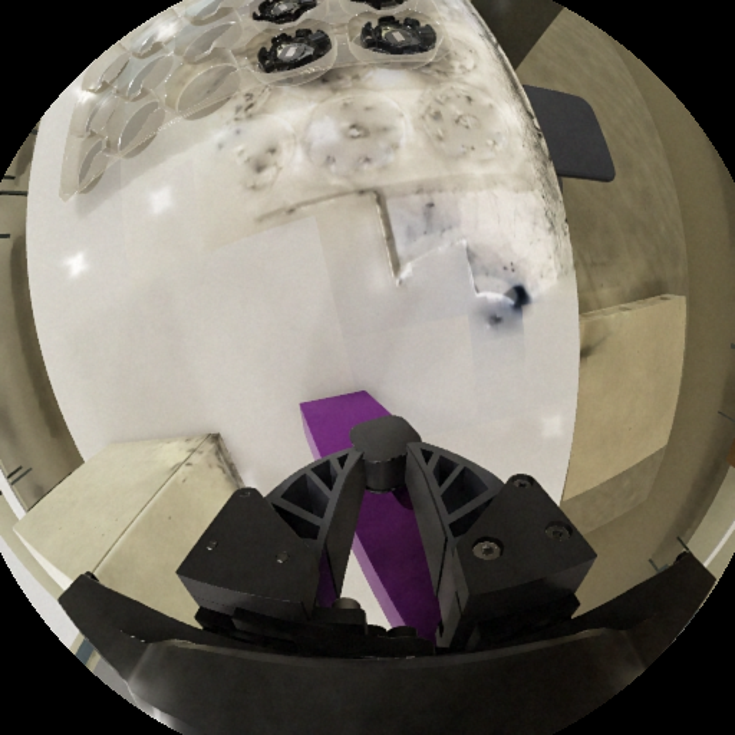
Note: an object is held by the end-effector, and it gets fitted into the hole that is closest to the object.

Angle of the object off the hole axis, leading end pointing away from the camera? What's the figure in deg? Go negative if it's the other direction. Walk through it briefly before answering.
Leading end at [385, 470]
20 mm back along its center line: [384, 437]
If it were straight, that would be at [384, 433]
The difference has a component of 3.9 px towards the camera
At about 1.22 px/mm, that's 3.9 / 1.22 = 3.2 mm
Its back end leans asin(3.2 / 20) = 9° that way, so its leading end points away from the camera
Answer: 9
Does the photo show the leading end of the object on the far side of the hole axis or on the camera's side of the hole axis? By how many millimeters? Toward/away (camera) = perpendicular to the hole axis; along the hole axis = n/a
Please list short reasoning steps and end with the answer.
Leading end at [385, 470], hole at [418, 489]
Gap along the axis ≈ 26.5 mm
Pushed straight in, it lands at [387, 509]
Its miss has a component of 19.2 px towards the camera
Scale that way ≈ 1.26 px/mm
Offset = 19.2 / 1.26 = 15.2 mm
Answer: 15.2 mm to the camera's side
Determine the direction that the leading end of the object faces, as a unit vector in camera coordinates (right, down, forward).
[0.07, 0.90, 0.44]
